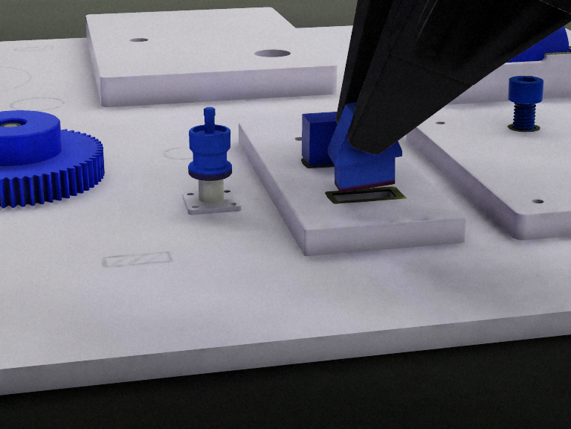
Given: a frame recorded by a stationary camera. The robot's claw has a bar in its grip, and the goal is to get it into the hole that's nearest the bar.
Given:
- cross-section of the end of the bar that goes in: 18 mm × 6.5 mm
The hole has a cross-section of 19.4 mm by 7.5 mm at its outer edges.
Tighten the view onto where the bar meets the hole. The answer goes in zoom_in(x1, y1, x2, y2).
zoom_in(290, 130, 410, 250)
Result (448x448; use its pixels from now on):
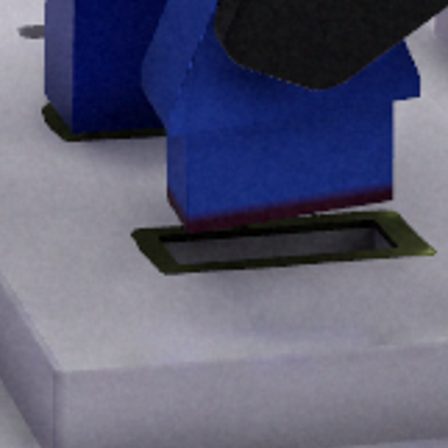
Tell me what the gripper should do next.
Swing the bar's tail end 9 degrees farther from the camera, pivoting on its lower end. Twist it 3 degrees clockwise, as seen from its tail end. Shift the bar 1.8 mm farther from the camera. Then slide it straight in.
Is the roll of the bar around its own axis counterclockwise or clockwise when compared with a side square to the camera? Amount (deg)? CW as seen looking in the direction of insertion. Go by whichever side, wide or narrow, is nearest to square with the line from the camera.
18 degrees counterclockwise
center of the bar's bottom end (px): (279, 199)
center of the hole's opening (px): (277, 241)
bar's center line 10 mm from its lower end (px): (279, 93)
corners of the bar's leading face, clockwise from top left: (165, 199), (368, 166), (394, 200), (187, 234)
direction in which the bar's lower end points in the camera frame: [0.04, 0.86, 0.50]
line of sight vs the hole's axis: 70 degrees
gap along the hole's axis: 4.3 mm
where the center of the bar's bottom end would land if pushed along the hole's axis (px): (278, 248)
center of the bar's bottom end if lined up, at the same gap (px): (278, 192)
